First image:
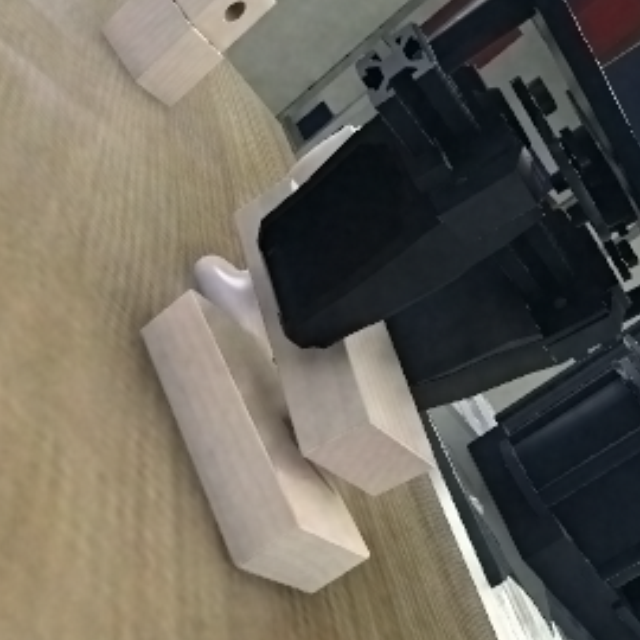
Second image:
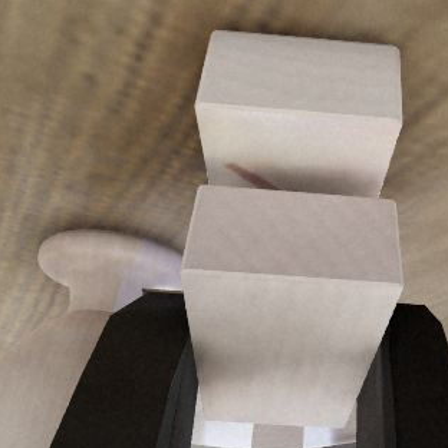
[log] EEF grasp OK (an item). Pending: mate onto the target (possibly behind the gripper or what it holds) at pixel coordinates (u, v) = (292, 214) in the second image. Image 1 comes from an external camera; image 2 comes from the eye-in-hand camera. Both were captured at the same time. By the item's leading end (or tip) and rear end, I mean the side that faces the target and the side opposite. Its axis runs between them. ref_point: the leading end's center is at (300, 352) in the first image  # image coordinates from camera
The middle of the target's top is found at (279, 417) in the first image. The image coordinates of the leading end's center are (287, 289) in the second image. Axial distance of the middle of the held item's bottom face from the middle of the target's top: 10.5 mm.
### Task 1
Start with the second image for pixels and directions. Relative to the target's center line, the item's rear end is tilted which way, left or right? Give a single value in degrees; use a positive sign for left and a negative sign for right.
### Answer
-1

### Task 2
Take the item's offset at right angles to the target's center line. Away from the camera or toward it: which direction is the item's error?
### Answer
Away from the camera.

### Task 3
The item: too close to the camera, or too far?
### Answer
Too far

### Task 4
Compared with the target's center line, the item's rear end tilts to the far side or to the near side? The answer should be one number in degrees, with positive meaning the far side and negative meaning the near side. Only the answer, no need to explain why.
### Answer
-9

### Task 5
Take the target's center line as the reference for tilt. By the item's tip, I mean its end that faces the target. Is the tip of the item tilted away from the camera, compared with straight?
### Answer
Yes
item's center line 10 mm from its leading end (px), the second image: (283, 342)
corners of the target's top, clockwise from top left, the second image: (190, 105), (407, 123), (352, 280), (222, 270)
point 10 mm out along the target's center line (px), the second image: (287, 267)
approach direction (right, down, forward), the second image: [0.05, -0.82, 0.57]
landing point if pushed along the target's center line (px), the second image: (291, 237)
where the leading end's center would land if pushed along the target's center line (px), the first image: (261, 381)

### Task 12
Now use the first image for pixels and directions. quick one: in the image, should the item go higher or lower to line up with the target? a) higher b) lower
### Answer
b
